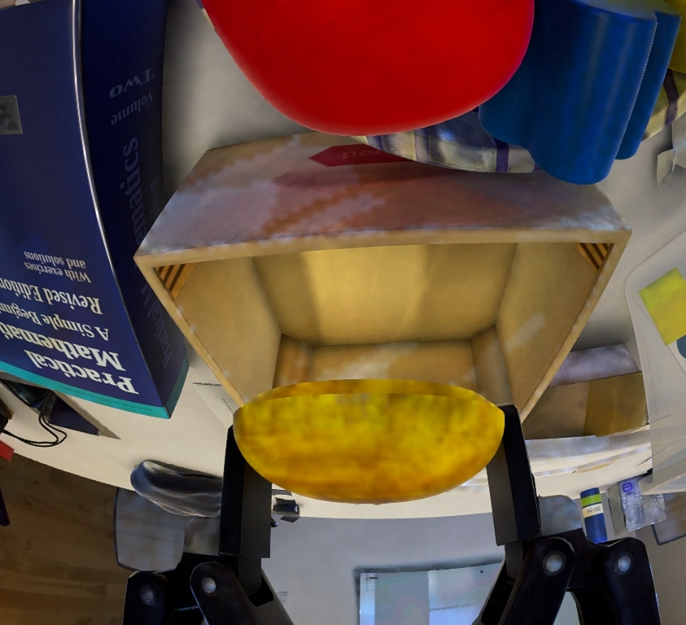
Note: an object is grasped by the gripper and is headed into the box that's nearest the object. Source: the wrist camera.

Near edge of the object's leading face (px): [362, 376]
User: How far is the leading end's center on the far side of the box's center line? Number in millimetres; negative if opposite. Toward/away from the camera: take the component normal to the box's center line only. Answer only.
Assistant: -24
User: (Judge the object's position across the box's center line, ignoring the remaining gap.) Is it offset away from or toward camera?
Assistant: Toward
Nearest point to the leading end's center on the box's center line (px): [389, 443]
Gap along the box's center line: 24 mm
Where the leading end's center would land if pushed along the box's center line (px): [368, 342]
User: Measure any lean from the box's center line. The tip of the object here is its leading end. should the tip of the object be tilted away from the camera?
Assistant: yes
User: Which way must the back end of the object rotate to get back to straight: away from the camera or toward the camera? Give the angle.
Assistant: Toward the camera, 11°
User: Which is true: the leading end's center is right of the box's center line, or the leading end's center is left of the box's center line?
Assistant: Left
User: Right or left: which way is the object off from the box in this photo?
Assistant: It's off to the left.
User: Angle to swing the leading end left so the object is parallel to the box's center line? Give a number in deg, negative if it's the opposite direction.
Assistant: 0
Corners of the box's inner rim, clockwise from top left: [149, 266], [615, 242], [510, 430], [273, 438]
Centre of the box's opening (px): [388, 379]
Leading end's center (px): [368, 415]
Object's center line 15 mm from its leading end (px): [368, 470]
